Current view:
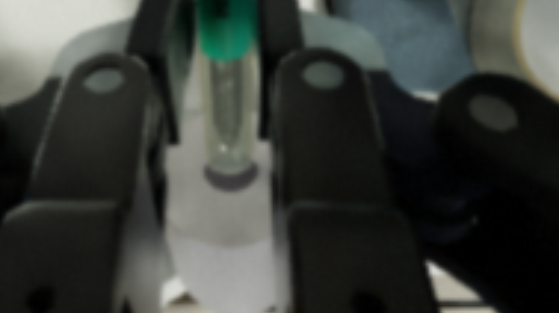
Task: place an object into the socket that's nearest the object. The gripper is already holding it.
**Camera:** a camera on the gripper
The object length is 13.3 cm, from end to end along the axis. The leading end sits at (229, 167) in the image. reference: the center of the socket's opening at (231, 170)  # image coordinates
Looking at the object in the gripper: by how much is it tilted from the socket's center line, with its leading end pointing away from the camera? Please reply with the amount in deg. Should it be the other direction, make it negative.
-5

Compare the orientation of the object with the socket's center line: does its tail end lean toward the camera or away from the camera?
Away

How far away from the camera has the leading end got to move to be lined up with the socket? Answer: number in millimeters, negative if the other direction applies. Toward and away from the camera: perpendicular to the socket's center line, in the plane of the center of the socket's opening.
2

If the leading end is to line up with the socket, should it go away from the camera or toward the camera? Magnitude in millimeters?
Away, 2 mm

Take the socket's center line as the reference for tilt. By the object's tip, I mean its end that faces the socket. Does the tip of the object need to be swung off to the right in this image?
Yes.
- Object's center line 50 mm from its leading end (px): (224, 26)
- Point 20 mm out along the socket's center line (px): (227, 128)
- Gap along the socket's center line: 5 mm
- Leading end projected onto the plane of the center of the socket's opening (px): (230, 176)
